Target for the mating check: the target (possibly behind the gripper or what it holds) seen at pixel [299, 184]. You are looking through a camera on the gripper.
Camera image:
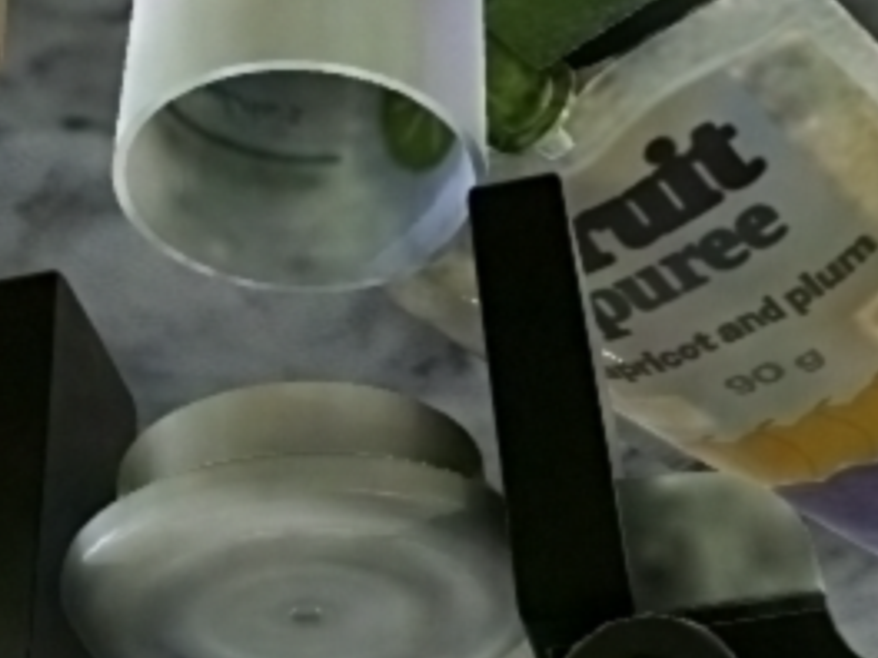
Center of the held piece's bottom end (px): (301, 482)
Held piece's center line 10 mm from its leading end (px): (306, 604)
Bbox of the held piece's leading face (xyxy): [118, 381, 483, 570]
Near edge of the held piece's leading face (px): (306, 381)
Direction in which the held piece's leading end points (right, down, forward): [-0.02, -0.77, 0.63]
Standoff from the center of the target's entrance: 22.9 mm
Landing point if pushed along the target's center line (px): (311, 236)

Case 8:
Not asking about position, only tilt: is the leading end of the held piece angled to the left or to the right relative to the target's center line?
Left

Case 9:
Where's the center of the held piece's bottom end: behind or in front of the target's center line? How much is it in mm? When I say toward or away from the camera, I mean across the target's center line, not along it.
6.9 mm behind
